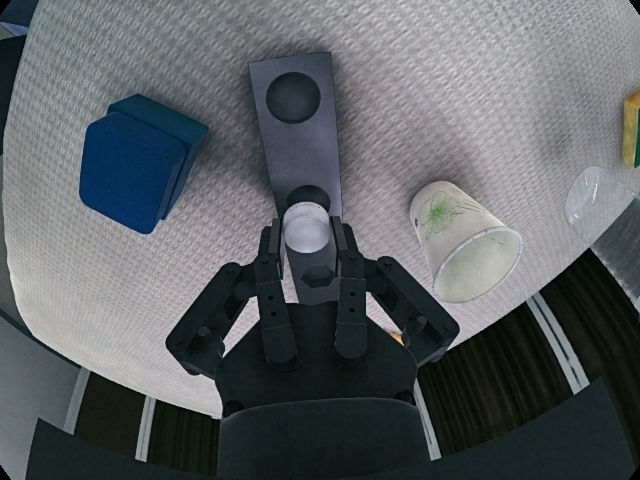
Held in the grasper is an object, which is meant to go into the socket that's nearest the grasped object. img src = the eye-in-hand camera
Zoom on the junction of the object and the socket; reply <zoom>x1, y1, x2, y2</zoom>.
<zoom>240, 160, 350, 270</zoom>
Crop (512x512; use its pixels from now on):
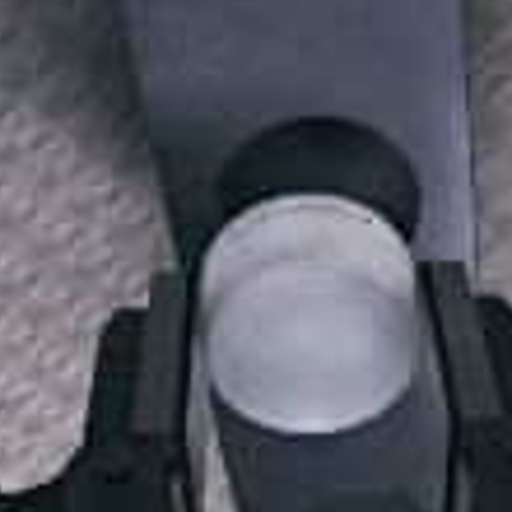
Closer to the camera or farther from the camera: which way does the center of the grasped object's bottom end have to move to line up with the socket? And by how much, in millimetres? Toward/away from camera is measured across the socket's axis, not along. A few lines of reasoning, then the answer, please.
Leading end at (307, 282), socket at (316, 209)
Gap along the axis ≈ 9.5 mm
Pushed straight in, it lands at (305, 248)
Its miss has a component of 37.6 px farther from the camera
Scale that way ≈ 5.34 px/mm
Offset = 37.6 / 5.34 = 7.0 mm
=> Closer, 7.0 mm
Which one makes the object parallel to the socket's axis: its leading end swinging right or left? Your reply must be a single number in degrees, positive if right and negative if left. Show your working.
Leading end at (307, 282)
10 mm back along its center line: (309, 321)
If it were straight, that would be at (310, 321)
The difference has a component of 0.7 px left
At about 6.84 px/mm, that's 0.7 / 6.84 = 0.1 mm
Its back end leans asin(0.1 / 10) = 1° that way, so its leading end points right
=> -1
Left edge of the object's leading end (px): (203, 290)
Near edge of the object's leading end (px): (300, 193)
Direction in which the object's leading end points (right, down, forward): [-0.07, -0.63, 0.77]
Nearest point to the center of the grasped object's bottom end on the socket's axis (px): (319, 243)
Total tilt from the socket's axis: 1 degree
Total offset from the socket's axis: 7.4 mm
